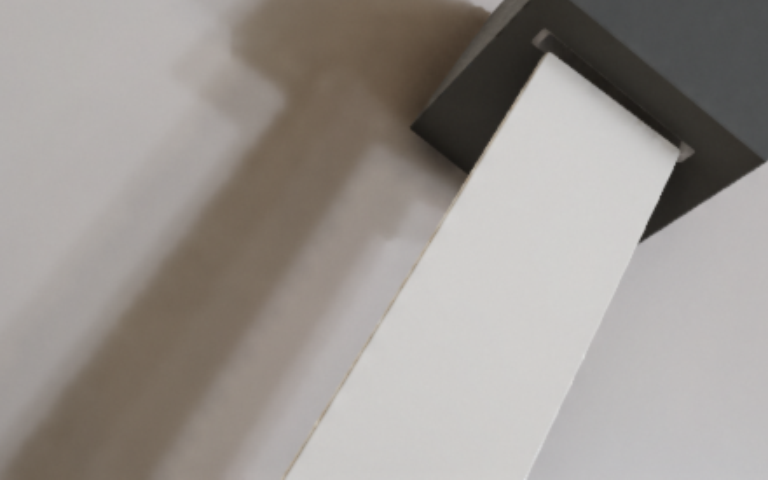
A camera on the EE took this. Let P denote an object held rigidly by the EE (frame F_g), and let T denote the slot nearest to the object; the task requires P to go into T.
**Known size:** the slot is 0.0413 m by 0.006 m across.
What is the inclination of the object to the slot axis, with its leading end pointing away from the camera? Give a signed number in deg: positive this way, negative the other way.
-2
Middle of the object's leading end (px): x=613, y=102
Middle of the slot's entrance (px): x=613, y=96
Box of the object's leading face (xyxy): [544, 48, 681, 154]
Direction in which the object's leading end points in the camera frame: [0.42, -0.68, 0.61]
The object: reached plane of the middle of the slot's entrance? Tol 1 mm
Yes
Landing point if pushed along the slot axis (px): x=614, y=99
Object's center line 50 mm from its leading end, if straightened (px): x=523, y=262
